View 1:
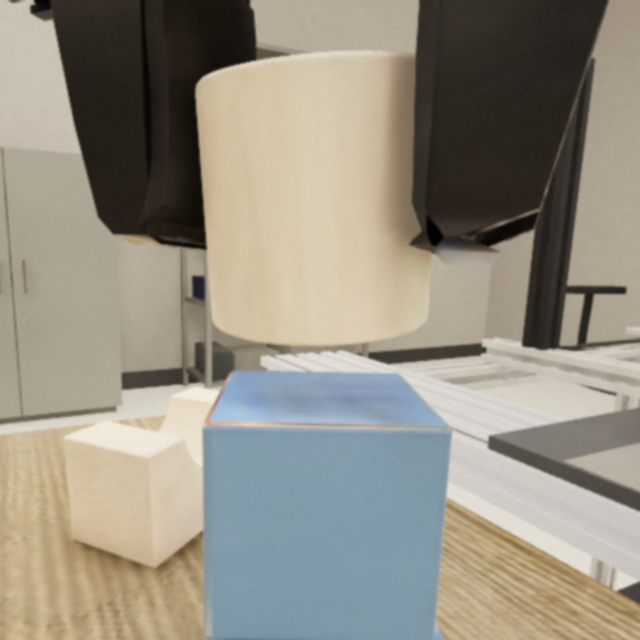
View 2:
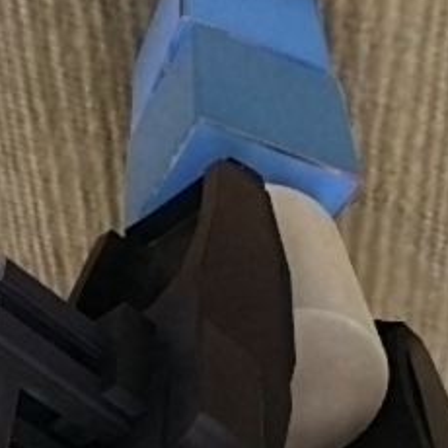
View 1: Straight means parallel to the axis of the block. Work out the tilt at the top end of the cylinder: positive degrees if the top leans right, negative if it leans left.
-2.6°

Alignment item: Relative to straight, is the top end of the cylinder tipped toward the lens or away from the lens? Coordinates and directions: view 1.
The top end is tipped 7.6° toward the lens.
